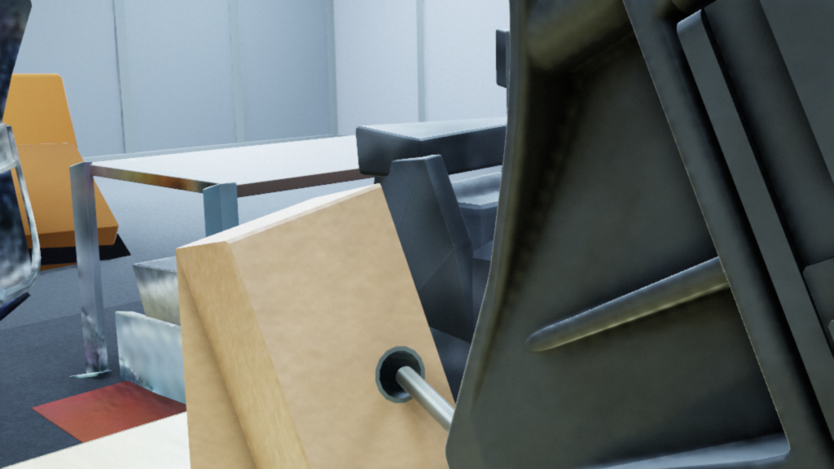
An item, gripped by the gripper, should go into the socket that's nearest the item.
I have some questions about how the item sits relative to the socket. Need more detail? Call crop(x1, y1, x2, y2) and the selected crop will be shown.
crop(350, 320, 470, 440)
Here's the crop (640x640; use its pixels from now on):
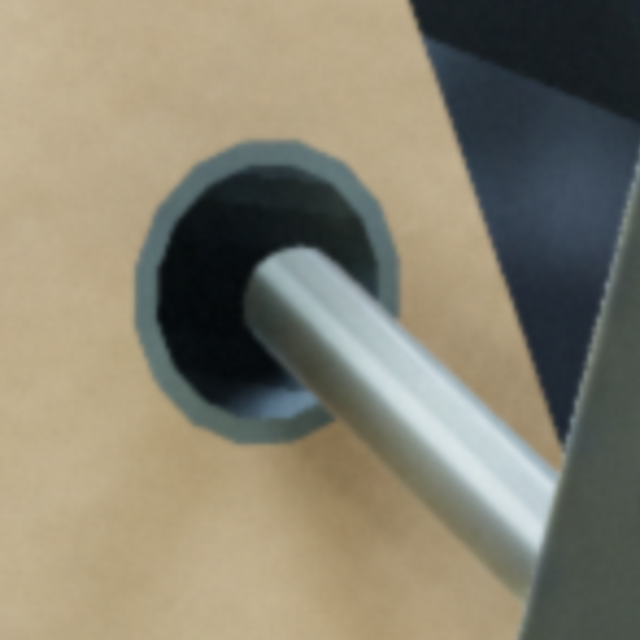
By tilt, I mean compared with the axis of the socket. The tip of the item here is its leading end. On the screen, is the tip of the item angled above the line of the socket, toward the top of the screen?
Yes
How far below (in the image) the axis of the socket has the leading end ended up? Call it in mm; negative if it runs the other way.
-0.3
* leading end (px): (281, 286)
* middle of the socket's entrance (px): (268, 291)
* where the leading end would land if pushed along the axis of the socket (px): (268, 284)
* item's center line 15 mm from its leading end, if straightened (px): (474, 315)
